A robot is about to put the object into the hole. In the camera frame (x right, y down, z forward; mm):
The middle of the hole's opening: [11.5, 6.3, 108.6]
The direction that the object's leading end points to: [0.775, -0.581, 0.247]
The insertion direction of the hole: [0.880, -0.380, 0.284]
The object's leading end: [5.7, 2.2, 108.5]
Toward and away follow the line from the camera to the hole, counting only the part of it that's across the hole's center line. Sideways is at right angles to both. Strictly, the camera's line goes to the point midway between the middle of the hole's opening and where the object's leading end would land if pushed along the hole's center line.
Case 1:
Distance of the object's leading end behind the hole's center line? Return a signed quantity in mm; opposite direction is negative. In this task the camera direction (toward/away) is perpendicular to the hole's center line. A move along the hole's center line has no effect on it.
0.6
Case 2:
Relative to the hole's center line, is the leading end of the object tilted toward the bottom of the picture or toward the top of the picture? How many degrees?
Up, 13 degrees
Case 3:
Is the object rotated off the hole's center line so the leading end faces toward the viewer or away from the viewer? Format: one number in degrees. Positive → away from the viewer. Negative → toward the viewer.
-3
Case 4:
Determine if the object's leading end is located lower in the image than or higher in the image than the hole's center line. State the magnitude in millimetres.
Higher, 6.1 mm
